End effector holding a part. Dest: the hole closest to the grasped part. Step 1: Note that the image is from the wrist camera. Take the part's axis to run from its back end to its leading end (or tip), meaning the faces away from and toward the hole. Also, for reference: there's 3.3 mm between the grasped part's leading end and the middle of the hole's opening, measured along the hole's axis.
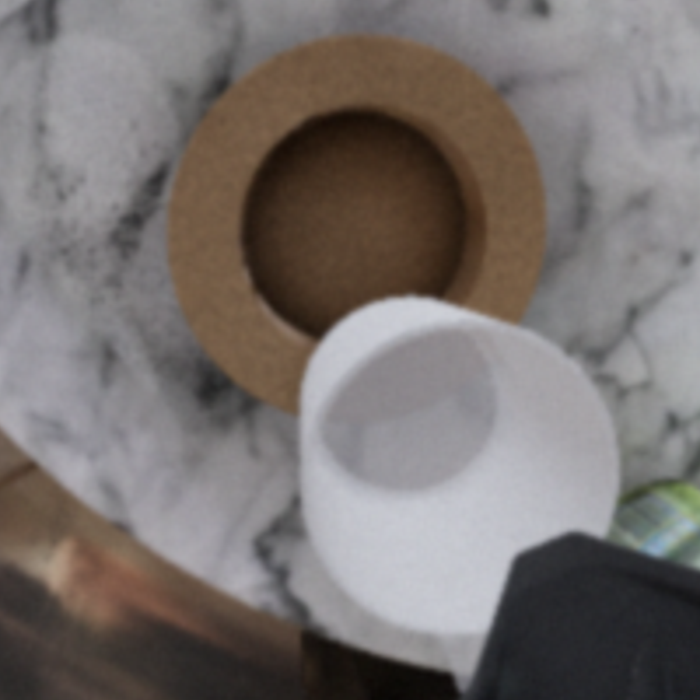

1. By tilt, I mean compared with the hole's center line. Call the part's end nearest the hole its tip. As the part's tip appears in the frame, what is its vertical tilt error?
Tip tilted down
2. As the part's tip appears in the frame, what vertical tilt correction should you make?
Tip tilted up
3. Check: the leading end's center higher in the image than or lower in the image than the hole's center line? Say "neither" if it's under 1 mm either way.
lower
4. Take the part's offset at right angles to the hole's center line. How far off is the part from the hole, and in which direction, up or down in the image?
34.9 mm down
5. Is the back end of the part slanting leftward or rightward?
It slants leftward.
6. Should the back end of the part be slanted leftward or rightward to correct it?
It should be slanted rightward.
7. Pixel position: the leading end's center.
(408, 404)
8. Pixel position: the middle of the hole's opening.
(368, 233)
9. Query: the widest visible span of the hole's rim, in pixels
257
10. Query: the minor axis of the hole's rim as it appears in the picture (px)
245
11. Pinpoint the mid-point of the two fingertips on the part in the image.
(557, 554)
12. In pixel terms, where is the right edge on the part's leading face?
(508, 389)
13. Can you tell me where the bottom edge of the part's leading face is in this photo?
(420, 501)
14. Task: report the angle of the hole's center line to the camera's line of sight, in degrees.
12
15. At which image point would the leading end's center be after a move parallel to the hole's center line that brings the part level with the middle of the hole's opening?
(404, 399)
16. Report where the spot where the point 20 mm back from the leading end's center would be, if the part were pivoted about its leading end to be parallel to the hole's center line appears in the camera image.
(438, 442)
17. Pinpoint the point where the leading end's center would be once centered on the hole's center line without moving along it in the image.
(371, 235)
